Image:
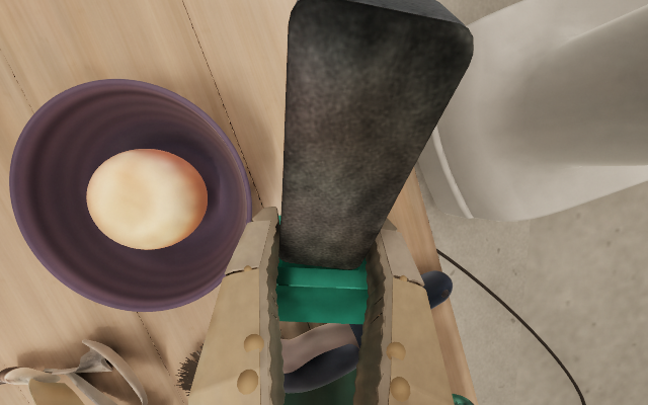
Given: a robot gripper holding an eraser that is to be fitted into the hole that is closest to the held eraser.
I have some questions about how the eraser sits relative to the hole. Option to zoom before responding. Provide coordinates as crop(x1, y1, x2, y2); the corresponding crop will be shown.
crop(130, 0, 490, 360)
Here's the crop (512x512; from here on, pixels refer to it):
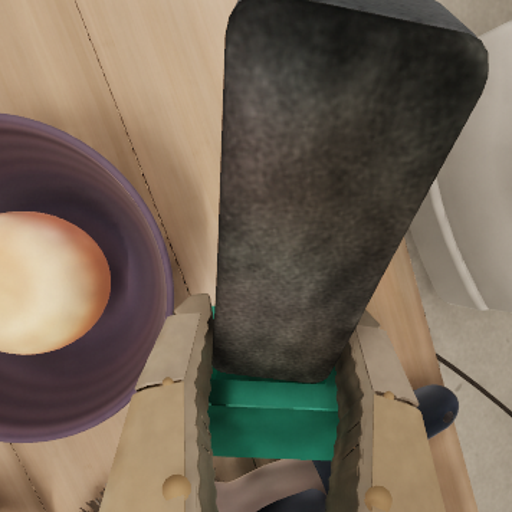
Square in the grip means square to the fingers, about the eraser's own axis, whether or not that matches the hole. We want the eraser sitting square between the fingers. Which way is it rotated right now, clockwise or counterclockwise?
Right now it's rotated clockwise, by 2°.
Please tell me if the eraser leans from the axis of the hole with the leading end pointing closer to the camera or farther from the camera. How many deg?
10° farther
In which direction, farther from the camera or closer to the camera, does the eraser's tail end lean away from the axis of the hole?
Closer
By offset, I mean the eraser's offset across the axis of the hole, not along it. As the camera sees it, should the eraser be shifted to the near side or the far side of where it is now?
the far side
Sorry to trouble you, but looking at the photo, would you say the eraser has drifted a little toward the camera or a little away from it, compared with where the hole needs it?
toward
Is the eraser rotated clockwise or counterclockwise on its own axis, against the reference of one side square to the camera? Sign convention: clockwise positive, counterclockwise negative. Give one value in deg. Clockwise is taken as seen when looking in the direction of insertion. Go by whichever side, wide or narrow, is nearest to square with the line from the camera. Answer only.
-9
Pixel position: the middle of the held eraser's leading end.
[270, 348]
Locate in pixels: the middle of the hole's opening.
[269, 352]
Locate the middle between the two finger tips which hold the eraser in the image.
[277, 305]
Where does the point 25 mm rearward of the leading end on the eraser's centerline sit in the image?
[278, 316]
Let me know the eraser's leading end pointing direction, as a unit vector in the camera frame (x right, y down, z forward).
[-0.15, 0.65, 0.75]
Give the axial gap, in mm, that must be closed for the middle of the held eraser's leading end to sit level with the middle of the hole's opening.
4.5 mm
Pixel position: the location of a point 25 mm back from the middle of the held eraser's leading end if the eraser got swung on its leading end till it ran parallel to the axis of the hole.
[273, 307]
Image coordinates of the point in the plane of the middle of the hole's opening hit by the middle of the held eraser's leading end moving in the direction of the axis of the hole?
[269, 354]
